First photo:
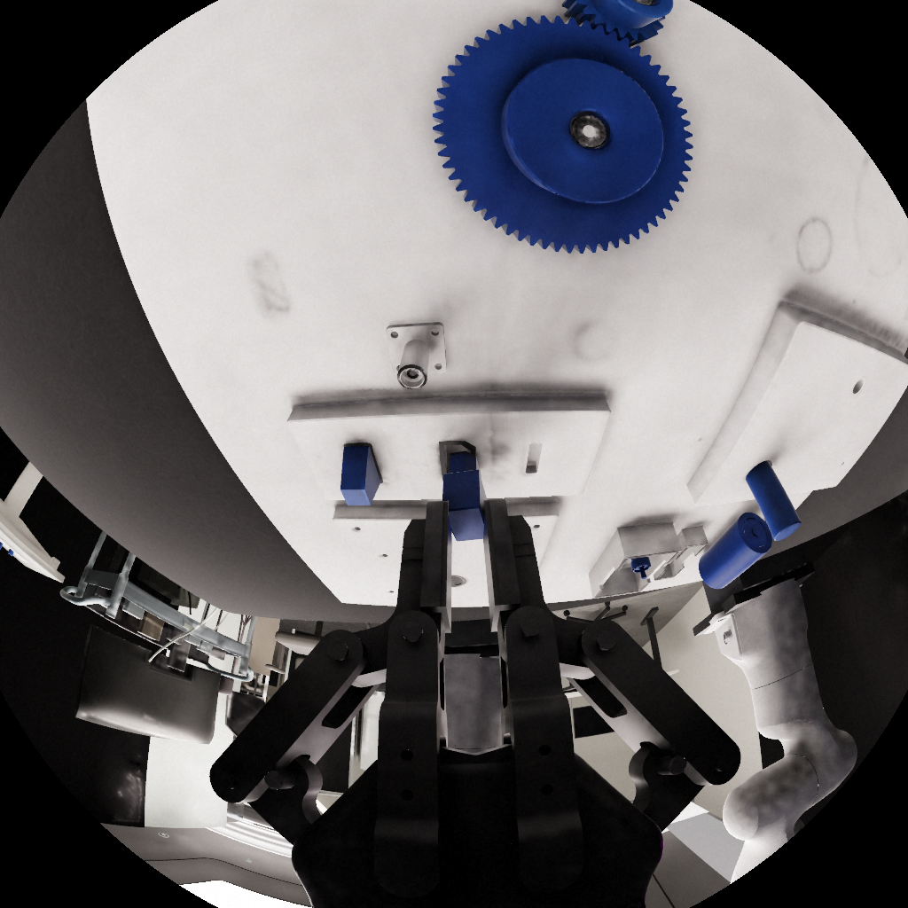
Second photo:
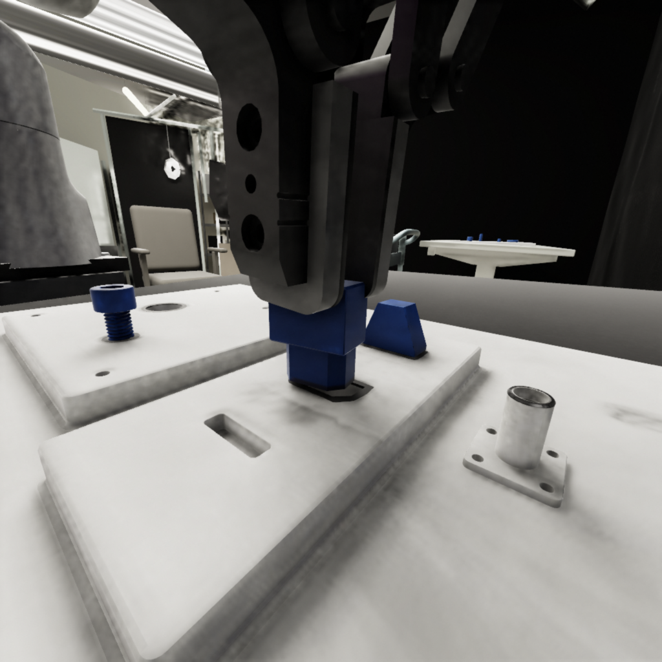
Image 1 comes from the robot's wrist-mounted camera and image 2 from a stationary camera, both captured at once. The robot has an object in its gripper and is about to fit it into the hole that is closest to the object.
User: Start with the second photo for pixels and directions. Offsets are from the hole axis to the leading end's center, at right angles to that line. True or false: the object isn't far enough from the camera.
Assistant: True
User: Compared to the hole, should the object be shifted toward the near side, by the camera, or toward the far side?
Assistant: Toward the far side, 2 mm.
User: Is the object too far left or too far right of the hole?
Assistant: left
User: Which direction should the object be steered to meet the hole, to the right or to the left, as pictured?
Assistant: It should be steered to the right.
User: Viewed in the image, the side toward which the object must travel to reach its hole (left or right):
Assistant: Right
